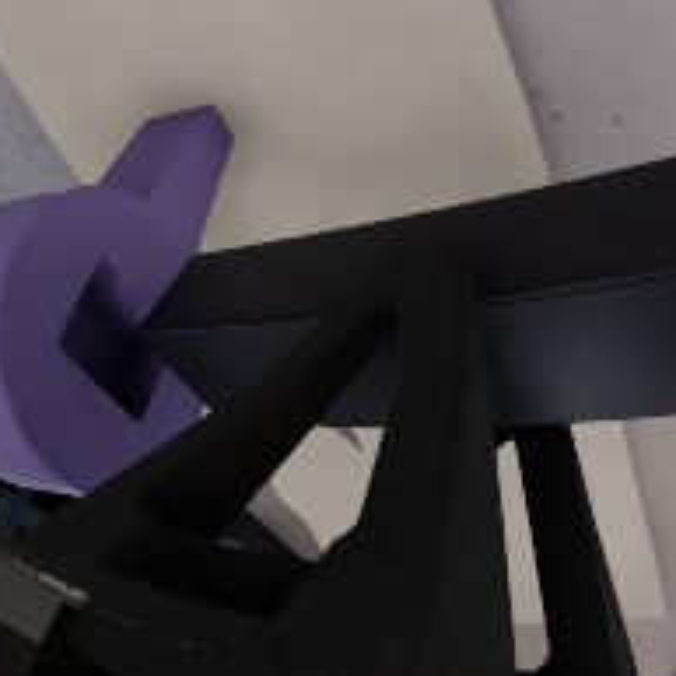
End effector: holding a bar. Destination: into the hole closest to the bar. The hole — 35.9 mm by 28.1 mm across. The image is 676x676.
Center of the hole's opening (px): (120, 341)
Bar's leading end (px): (204, 339)
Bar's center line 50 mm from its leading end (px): (366, 328)
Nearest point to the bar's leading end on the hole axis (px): (186, 339)
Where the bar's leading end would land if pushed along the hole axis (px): (139, 341)
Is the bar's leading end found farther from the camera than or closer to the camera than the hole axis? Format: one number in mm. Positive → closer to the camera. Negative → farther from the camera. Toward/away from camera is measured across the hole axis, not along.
-8
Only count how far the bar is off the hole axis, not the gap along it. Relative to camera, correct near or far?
Near
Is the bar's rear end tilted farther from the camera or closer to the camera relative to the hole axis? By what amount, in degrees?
Closer, 14 deg
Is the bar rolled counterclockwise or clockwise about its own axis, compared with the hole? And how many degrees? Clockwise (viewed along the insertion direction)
Clockwise, 7 deg
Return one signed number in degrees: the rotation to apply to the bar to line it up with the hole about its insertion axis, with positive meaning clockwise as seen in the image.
-7
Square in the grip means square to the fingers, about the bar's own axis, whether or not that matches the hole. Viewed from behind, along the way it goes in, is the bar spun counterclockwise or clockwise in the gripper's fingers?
clockwise
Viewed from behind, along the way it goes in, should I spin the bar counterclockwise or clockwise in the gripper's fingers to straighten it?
counterclockwise
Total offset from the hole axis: 8 mm
